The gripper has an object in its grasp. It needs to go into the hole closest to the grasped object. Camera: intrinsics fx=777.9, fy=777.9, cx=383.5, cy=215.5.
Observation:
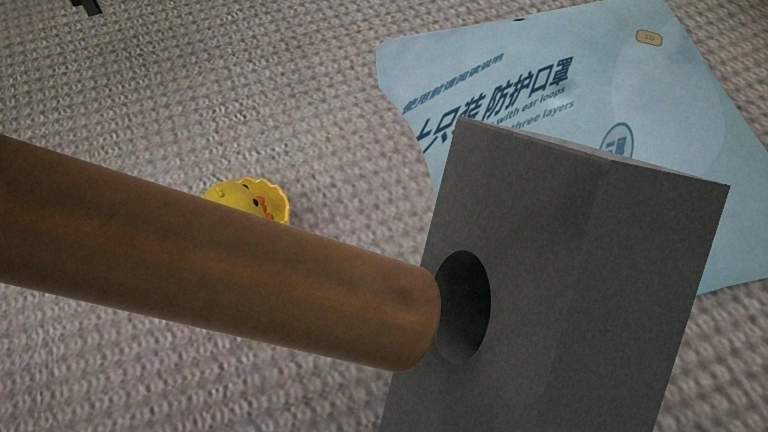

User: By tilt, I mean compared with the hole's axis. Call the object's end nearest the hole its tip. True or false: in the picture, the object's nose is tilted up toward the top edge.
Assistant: False

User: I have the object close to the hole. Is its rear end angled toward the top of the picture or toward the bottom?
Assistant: Top

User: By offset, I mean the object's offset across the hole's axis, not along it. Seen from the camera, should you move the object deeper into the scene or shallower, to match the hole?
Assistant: Deeper

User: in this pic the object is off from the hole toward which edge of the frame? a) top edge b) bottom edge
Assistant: b

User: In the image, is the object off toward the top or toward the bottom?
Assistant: Bottom

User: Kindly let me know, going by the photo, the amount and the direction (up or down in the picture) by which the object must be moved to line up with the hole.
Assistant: Up, 4.8 mm

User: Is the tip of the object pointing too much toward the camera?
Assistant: No

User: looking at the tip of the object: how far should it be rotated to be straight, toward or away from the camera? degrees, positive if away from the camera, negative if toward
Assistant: -5°
